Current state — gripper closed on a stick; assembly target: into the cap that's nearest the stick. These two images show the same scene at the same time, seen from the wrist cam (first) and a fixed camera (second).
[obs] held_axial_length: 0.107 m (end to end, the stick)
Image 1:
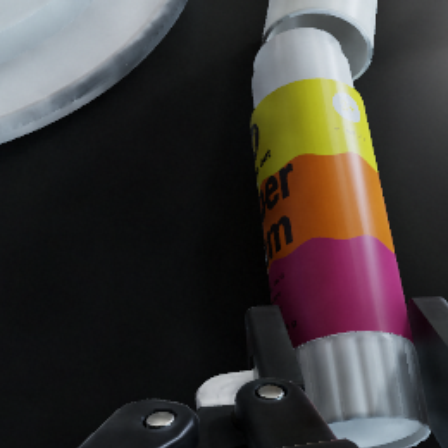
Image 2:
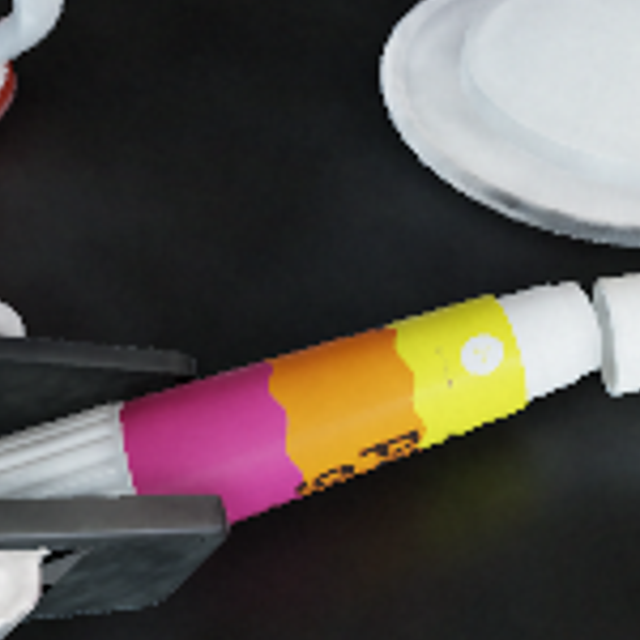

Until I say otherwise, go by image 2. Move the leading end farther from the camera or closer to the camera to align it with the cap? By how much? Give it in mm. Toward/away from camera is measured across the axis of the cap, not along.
Closer, 2.2 mm

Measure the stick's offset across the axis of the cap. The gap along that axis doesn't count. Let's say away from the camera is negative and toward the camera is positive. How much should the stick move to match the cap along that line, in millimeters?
+2.2 mm

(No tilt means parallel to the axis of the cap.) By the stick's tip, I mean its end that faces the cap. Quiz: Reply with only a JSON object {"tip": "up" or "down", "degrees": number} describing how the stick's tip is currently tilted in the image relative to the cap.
{"tip": "up", "degrees": 9}

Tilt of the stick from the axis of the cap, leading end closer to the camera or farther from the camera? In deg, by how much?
Farther, 10°

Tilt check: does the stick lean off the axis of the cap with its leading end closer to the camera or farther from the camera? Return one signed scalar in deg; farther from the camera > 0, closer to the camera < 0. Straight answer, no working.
+10

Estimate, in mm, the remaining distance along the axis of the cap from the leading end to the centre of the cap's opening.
4.4 mm

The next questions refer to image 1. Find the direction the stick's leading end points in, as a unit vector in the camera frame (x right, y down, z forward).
[-0.06, -0.89, 0.46]

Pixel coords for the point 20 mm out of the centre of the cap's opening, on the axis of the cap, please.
(308, 109)

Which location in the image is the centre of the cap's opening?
(315, 52)

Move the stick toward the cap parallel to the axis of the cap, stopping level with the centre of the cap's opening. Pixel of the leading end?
(299, 48)

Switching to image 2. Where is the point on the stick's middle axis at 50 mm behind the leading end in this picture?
(370, 397)

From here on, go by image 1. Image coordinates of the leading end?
(297, 60)

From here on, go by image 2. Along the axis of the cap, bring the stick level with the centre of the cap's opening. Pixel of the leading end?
(600, 321)

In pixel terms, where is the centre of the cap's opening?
(604, 337)

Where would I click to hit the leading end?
(583, 324)

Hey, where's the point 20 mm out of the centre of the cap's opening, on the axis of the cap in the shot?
(523, 352)

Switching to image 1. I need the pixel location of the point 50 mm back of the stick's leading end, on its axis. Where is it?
(322, 213)
